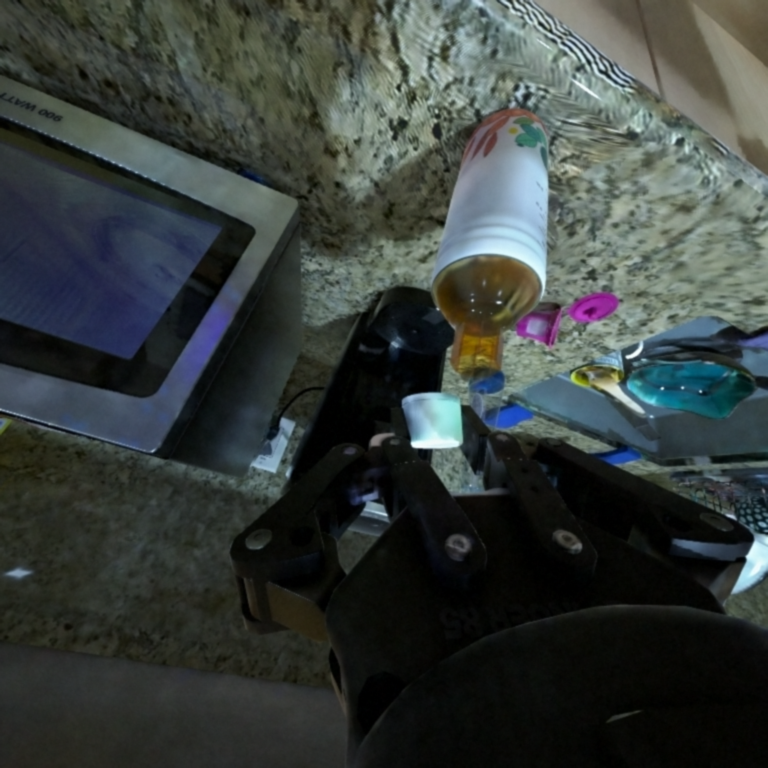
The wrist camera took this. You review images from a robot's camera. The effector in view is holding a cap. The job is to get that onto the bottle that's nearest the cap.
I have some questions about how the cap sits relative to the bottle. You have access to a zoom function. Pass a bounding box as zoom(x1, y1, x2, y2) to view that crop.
zoom(320, 300, 540, 520)
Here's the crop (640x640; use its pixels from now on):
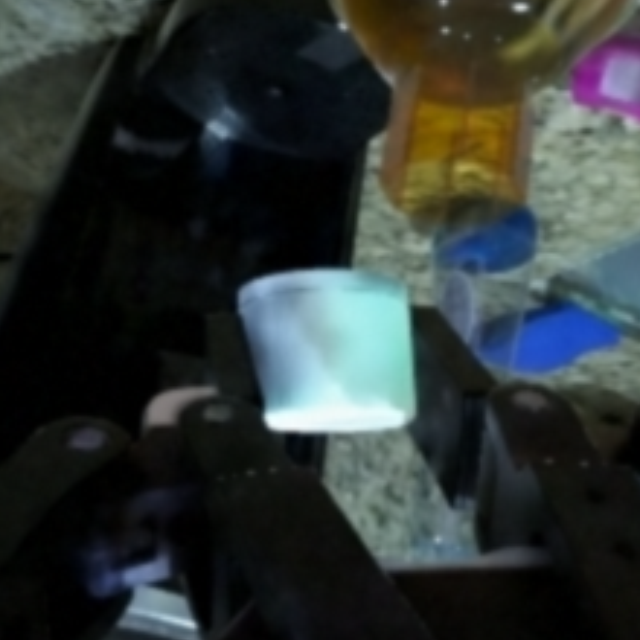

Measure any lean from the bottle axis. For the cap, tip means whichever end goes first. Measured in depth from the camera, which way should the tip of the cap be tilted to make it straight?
Away from the camera

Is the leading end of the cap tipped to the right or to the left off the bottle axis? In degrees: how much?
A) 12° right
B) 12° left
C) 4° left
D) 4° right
B

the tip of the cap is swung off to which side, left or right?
left

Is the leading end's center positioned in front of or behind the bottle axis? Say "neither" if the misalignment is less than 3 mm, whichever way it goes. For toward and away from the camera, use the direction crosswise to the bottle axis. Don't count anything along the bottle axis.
Behind

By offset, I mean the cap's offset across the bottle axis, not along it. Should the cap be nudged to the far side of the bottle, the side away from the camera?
No

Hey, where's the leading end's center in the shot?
[321, 292]

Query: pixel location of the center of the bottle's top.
[450, 193]

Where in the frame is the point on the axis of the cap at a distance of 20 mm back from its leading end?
[324, 397]

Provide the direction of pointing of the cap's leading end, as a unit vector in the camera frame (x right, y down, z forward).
[0.02, -0.95, 0.32]

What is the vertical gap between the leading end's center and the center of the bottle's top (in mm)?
20.3 mm

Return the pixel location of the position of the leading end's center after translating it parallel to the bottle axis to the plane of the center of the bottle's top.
[340, 200]

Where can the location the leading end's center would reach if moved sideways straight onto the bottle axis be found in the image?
[436, 292]

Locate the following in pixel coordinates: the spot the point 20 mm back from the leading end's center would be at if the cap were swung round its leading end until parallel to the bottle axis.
[301, 391]

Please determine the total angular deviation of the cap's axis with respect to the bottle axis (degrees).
14°

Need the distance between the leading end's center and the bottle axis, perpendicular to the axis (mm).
22.3 mm
